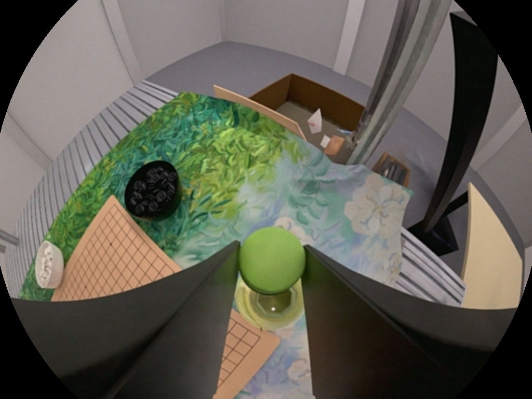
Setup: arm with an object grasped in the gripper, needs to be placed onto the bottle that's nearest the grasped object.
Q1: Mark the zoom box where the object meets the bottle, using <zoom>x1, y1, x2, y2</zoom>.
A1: <zoom>190, 190, 360, 360</zoom>
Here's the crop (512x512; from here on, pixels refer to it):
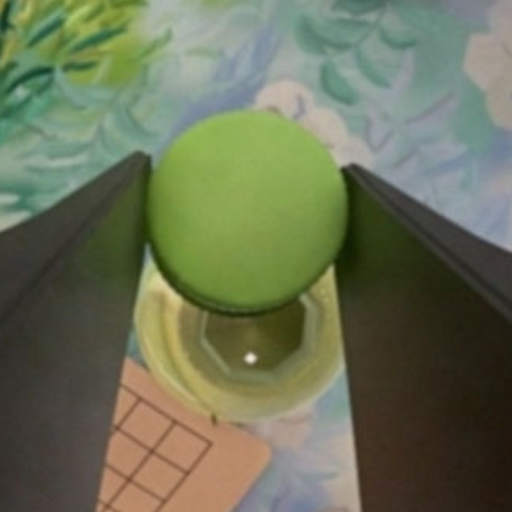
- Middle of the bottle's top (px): (260, 327)
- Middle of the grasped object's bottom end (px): (240, 224)
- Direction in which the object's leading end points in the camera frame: [-0.04, 0.45, 0.89]
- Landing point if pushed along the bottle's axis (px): (237, 232)
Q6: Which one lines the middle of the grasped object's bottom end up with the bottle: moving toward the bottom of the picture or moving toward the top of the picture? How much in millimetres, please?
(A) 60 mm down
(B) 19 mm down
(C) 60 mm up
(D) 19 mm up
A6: B
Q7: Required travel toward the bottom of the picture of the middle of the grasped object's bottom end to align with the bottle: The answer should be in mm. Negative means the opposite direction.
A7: +19
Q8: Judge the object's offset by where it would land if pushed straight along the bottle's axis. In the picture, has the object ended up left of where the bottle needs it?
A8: Yes
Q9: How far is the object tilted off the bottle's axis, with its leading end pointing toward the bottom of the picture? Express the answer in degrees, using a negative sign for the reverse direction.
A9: +1
